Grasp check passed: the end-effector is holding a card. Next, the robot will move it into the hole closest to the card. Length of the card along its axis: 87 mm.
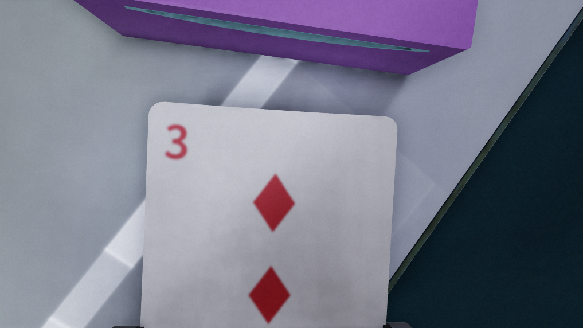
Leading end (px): (278, 109)
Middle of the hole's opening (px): (284, 33)
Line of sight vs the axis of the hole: 70.9°
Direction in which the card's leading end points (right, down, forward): [0.05, -1.00, -0.02]
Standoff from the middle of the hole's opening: 17.1 mm
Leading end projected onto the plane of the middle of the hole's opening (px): (286, 34)

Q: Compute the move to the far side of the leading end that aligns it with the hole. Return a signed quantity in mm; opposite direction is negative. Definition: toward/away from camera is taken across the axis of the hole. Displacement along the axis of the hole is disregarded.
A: -0.4

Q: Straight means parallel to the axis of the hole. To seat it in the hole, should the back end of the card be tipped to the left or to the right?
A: left

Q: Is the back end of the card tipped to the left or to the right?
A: right

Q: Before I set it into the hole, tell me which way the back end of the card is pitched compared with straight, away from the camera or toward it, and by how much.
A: Toward the camera by 3.3°
